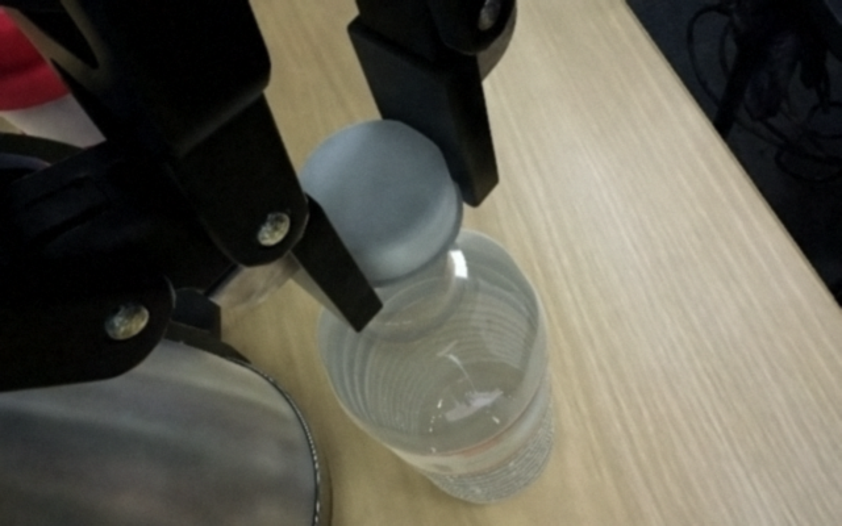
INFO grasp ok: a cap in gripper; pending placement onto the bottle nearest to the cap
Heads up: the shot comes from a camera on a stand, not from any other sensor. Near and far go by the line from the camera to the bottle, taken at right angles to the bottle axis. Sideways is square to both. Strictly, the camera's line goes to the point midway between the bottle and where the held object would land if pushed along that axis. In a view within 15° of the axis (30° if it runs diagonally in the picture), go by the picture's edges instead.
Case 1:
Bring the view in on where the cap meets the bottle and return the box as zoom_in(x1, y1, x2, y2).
zoom_in(280, 120, 570, 410)
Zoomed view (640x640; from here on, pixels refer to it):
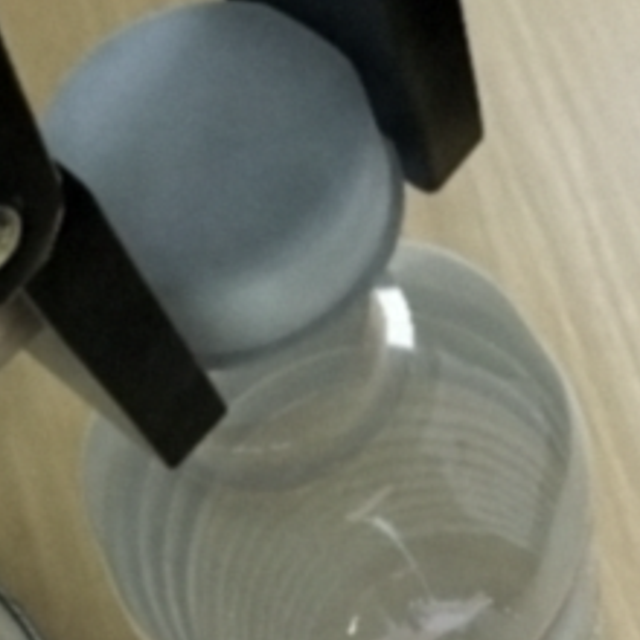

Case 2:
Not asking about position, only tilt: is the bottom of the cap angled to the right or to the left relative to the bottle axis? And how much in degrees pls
0°

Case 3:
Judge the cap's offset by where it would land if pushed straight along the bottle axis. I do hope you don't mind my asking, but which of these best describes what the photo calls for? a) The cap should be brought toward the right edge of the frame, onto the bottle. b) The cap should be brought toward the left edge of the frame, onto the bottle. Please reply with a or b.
b

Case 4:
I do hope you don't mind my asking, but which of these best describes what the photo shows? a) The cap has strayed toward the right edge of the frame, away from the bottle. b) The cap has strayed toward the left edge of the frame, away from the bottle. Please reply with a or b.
a

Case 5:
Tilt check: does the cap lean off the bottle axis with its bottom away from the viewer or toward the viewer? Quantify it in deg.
1° toward

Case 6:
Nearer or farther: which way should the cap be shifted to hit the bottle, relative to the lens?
Farther

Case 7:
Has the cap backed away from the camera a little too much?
No
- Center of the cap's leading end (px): (232, 213)
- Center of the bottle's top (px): (260, 335)
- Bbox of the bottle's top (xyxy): [141, 229, 381, 451]
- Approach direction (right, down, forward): [0.20, 0.43, 0.88]
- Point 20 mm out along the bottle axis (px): (210, 243)
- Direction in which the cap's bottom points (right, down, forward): [0.20, 0.44, 0.88]
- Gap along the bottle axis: 2.82 cm
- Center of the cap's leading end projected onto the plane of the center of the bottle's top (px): (300, 350)
